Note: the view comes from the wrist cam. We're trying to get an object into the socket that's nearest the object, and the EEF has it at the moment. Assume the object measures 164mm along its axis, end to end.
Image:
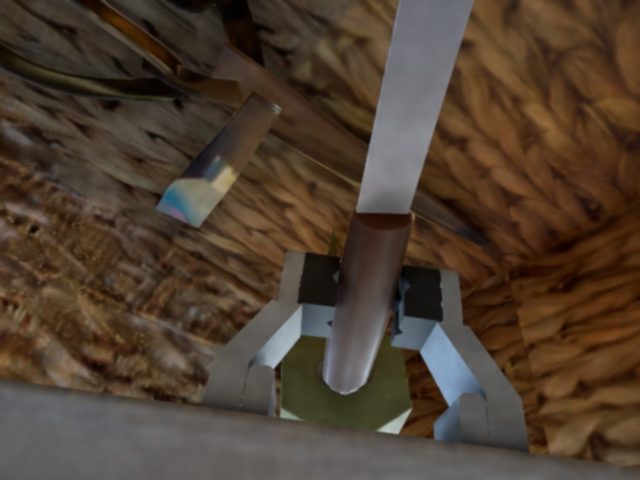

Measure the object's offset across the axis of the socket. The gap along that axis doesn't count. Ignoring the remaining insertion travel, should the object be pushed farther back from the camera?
Yes.
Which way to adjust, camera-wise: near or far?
Far.
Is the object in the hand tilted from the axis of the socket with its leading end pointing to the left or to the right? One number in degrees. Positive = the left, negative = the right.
0
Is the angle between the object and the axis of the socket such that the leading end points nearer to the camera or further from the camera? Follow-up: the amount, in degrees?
0°
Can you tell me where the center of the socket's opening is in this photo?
(344, 371)
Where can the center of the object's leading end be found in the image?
(344, 381)
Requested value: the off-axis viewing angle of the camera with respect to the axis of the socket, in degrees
28°
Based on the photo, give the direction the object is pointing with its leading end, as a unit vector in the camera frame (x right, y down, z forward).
[-0.07, 0.68, 0.73]
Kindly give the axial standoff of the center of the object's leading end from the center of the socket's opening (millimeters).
17 mm
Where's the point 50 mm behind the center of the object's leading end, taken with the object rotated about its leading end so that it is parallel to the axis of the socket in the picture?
(364, 302)
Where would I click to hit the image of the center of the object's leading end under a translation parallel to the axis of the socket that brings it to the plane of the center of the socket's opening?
(339, 400)
